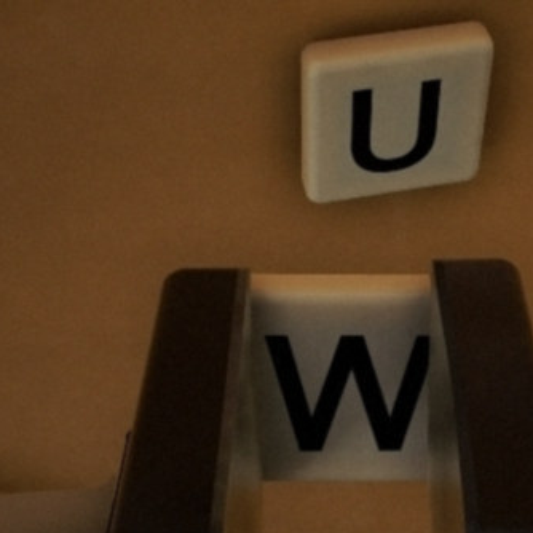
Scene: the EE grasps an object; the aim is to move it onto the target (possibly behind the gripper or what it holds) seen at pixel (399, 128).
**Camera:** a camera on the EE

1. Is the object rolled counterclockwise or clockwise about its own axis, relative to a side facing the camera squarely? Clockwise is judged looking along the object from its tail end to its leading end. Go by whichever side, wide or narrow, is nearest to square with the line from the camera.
Clockwise
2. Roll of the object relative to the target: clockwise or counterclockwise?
Clockwise
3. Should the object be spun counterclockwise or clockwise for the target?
Counterclockwise
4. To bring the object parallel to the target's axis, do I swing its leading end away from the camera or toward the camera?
Toward
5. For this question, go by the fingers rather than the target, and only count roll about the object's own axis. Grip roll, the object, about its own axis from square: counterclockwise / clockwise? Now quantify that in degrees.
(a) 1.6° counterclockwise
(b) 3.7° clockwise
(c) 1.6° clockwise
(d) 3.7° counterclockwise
c
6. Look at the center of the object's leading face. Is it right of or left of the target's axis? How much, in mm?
Left, 12.2 mm
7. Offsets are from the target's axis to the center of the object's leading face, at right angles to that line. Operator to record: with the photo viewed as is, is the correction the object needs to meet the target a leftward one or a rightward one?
Rightward
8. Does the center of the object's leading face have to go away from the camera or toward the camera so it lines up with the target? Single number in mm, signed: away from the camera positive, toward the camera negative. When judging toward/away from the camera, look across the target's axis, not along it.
2.9
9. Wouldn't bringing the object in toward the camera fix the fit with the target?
No
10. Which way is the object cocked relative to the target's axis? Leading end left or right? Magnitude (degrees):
Right, 5.9°
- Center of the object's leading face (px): [346, 368]
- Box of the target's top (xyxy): [307, 40, 499, 209]
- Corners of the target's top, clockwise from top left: [308, 65], [499, 40], [480, 183], [307, 209]
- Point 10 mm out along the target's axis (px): [427, 196]
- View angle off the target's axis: 44.4°
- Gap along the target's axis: 28.4 mm
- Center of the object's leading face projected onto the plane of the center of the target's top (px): [277, 149]
